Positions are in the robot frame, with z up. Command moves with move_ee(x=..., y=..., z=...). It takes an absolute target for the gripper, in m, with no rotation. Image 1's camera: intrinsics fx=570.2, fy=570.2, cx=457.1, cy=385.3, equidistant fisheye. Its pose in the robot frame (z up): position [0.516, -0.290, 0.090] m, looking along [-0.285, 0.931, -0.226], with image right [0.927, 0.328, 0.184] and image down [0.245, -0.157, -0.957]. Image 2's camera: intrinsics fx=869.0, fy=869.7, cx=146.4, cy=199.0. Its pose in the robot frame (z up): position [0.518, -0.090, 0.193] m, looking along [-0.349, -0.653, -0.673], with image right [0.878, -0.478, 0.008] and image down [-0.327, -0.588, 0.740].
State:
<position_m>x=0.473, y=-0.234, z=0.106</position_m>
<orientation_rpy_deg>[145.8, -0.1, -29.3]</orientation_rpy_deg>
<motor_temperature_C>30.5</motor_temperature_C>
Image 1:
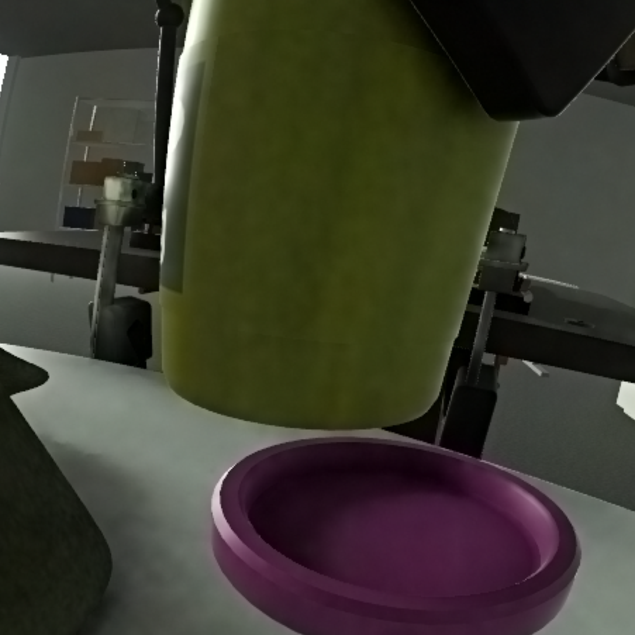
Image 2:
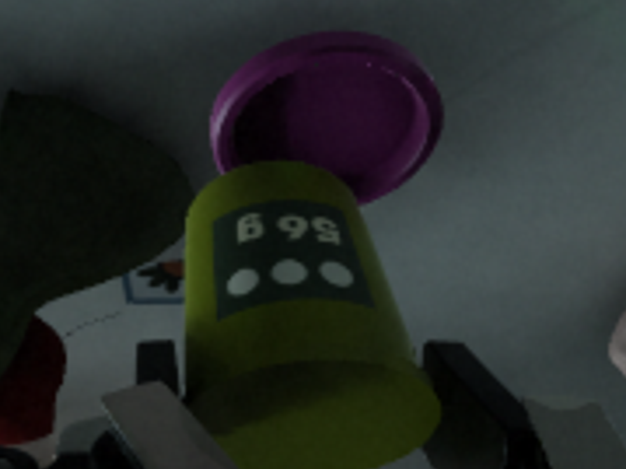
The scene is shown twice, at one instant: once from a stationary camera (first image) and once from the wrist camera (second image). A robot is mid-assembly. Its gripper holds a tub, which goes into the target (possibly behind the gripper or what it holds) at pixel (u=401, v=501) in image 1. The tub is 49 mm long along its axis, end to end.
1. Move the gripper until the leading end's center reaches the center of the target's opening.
move_ee(x=0.489, y=-0.231, z=0.093)
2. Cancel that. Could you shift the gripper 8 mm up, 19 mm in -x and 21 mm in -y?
move_ee(x=0.454, y=-0.255, z=0.114)
